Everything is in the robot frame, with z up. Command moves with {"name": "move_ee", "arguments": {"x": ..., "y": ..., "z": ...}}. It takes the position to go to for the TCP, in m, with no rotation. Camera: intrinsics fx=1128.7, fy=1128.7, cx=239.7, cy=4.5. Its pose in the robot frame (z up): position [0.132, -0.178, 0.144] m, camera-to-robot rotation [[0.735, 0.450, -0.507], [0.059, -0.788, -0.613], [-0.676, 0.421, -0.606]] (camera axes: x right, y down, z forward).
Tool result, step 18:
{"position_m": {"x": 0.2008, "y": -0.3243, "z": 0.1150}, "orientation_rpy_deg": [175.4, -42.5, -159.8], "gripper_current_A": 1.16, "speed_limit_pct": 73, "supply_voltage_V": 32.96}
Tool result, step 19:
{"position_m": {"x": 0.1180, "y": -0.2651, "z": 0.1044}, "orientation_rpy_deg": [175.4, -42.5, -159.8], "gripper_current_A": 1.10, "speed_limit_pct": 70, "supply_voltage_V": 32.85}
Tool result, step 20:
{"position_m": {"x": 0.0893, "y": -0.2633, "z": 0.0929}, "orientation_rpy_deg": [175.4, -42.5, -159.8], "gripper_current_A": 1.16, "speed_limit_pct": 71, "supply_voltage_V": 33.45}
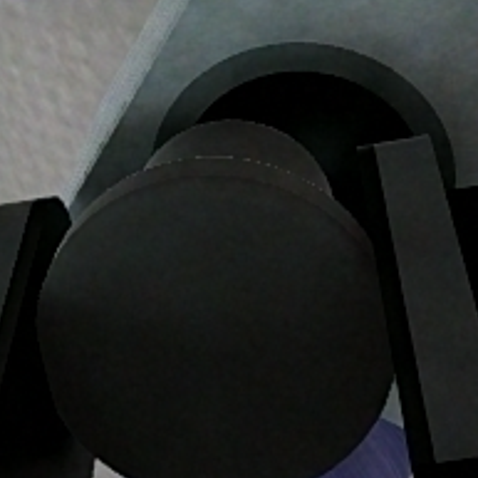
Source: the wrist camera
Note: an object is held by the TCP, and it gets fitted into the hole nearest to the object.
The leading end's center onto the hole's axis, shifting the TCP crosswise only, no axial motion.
{"name": "move_ee", "arguments": {"x": 0.0942, "y": -0.2601, "z": 0.0882}}

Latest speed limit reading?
71%
